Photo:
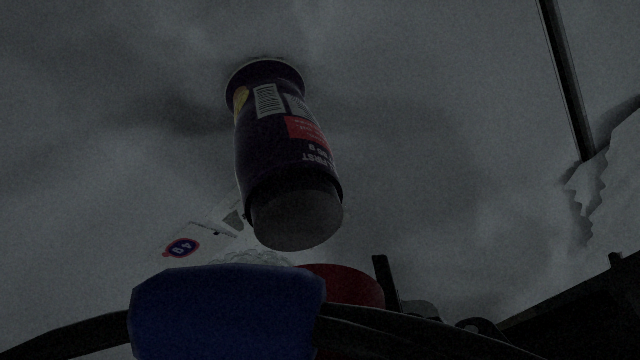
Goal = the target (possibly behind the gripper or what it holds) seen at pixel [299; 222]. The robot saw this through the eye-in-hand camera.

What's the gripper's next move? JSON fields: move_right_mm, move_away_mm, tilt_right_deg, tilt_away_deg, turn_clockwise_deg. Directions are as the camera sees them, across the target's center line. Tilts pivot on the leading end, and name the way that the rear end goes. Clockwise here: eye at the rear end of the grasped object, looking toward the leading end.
{"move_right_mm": 1.9, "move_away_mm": 13.0, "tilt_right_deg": 10, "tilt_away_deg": 2, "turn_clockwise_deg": 0}
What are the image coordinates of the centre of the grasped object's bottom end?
[315, 304]
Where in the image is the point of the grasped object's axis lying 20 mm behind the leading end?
[318, 356]
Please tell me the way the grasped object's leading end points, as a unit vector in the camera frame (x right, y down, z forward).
[-0.06, -0.69, 0.72]
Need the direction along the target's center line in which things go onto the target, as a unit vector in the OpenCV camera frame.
[-0.22, -0.68, 0.70]
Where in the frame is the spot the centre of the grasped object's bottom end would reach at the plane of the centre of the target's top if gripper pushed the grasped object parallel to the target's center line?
[290, 205]
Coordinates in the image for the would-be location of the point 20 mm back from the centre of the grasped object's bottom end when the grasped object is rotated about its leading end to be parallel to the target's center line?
[328, 355]
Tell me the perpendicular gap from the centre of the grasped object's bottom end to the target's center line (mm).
13.2 mm
